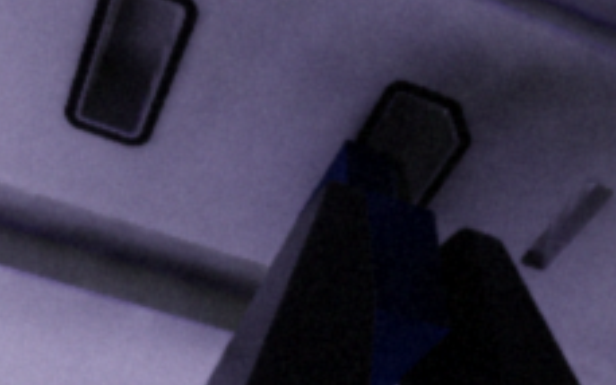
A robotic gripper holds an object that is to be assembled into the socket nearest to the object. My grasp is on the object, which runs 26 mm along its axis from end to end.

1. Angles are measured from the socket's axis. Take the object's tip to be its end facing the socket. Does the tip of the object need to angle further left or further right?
Further left
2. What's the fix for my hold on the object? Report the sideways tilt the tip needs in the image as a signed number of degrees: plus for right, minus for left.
-3°
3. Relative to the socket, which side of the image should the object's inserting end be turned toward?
Left
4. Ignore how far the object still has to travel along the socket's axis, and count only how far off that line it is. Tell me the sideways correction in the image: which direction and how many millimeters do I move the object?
Right, 7 mm
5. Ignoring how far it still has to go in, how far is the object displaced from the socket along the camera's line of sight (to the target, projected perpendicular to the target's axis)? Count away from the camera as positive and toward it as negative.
+3 mm
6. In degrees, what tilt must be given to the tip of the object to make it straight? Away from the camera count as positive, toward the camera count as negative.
+6°
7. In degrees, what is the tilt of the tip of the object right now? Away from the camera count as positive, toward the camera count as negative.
-6°
